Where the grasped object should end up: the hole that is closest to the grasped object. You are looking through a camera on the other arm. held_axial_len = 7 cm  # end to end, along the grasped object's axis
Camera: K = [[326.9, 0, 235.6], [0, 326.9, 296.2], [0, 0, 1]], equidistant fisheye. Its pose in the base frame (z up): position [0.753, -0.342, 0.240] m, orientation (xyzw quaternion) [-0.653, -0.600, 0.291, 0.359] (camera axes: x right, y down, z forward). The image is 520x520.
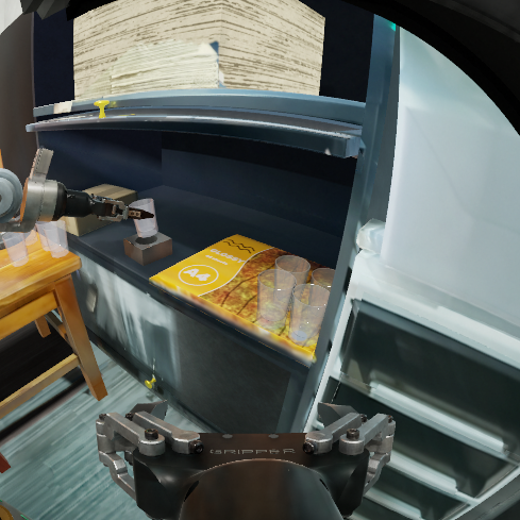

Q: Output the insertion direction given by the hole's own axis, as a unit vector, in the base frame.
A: [0.00, 0.00, -1.00]

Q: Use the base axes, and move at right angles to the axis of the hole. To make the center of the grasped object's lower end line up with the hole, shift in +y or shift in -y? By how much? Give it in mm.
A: -y, 1.8 mm

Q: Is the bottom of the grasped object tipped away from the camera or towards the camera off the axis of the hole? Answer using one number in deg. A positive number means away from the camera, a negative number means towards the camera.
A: -3

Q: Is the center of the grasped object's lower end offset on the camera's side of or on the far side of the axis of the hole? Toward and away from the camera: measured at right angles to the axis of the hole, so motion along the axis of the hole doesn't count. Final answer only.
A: far side

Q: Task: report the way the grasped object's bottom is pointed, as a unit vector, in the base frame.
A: [0.03, 0.16, -0.99]

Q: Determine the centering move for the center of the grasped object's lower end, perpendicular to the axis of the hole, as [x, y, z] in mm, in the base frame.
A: [20.9, -1.8, 0.0]

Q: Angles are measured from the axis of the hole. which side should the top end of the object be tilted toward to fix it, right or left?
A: right

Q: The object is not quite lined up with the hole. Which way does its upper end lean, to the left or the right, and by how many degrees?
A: To the left, 9°
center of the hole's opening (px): [146, 239]
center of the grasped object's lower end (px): [148, 234]
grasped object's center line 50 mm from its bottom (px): [143, 211]
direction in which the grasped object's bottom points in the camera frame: [0.11, 0.82, 0.56]
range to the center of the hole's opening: 67.4 cm
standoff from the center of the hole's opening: 3.1 mm
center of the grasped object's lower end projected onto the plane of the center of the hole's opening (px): [148, 235]
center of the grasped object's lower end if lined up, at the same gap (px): [146, 238]
